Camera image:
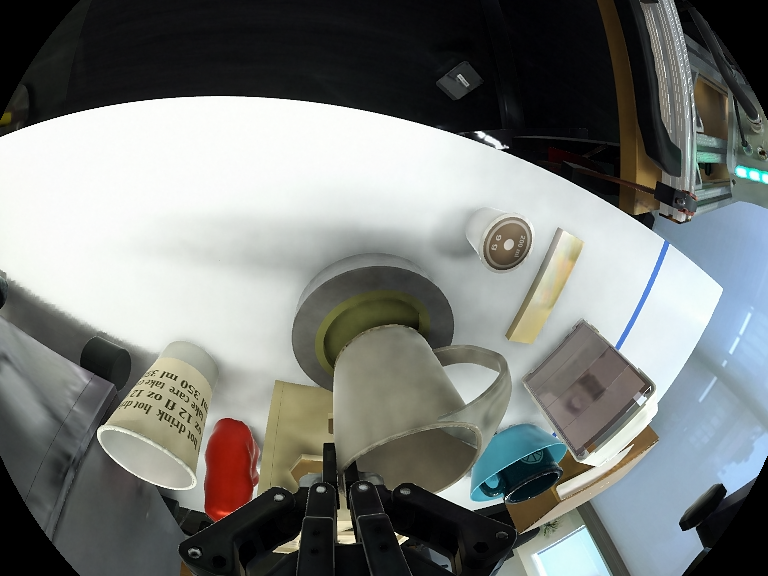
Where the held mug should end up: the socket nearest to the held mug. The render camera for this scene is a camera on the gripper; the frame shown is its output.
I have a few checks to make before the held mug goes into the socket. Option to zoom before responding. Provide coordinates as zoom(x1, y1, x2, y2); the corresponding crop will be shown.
zoom(170, 190, 500, 520)
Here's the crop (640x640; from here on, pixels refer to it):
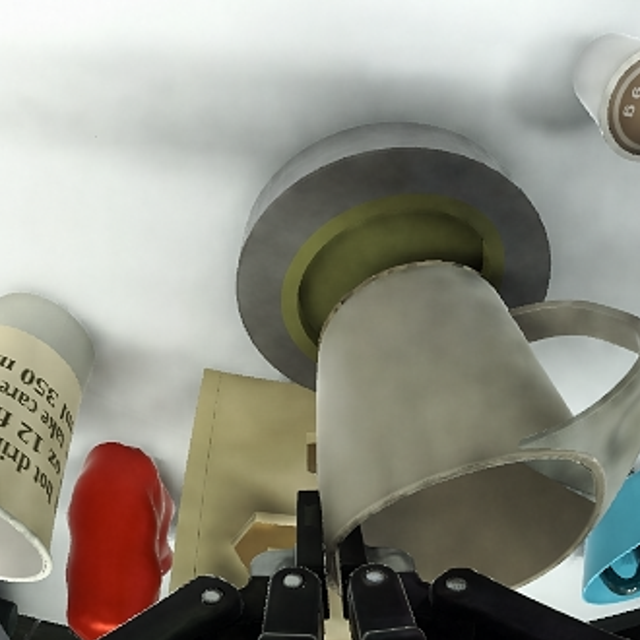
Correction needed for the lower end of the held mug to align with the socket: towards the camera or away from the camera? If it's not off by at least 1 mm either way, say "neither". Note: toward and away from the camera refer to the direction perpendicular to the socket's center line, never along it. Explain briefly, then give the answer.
Leading end at [413, 342], socket at [398, 297]
Gap along the axis ≈ 9.0 mm
Pushed straight in, it lands at [410, 328]
Its miss has a component of 32.8 px away from the camera
Scale that way ≈ 1.78 px/mm
Offset = 32.8 / 1.78 = 18.4 mm
Answer: towards
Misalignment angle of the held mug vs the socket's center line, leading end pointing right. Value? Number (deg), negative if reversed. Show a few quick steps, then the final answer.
Leading end at [413, 342]
50 mm back along its center line: [437, 428]
If it were straight, that would be at [435, 434]
The difference has a component of 2.8 px right
At about 2.83 px/mm, that's 2.8 / 2.83 = 1.0 mm
Its rear end leans asin(1.0 / 50) = 1° that way, so its leading end points left
Answer: -1
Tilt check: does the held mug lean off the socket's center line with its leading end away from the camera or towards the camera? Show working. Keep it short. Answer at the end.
If it were straight, the held mug would be seen about 44° from end-on
It's seen about 40° from end-on
Its rear end leans 44 - 40 = 4° towards the camera, so its leading end points away from the camera
Answer: away
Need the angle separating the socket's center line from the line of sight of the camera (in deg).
39
